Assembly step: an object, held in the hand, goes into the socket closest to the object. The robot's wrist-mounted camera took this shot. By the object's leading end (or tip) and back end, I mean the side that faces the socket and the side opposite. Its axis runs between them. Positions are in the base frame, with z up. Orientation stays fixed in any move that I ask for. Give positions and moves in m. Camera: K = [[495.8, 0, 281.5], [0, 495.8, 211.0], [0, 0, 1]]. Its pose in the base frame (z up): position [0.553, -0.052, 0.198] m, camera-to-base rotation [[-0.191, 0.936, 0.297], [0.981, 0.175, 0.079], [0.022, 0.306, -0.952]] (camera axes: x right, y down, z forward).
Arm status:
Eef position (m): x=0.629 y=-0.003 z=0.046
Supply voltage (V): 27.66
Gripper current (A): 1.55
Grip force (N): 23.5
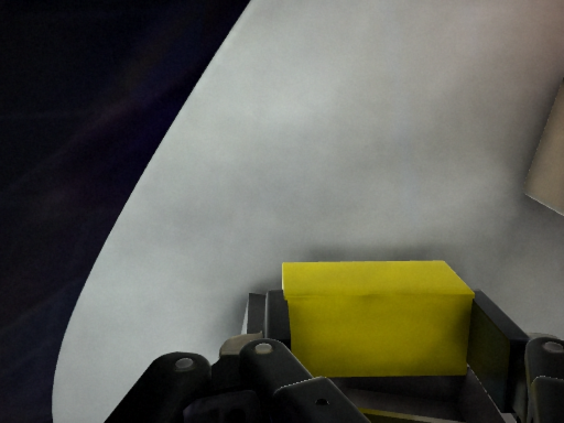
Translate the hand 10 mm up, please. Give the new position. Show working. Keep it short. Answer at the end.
Now at x=0.629 y=-0.003 z=0.046
Move by x=0.000 y=0.000 z=0.010
x: 0.629 + 0.000 = 0.629
y: -0.003 + 0.000 = -0.003
z: 0.046 + 0.010 = 0.056
=> x=0.629 y=-0.003 z=0.056
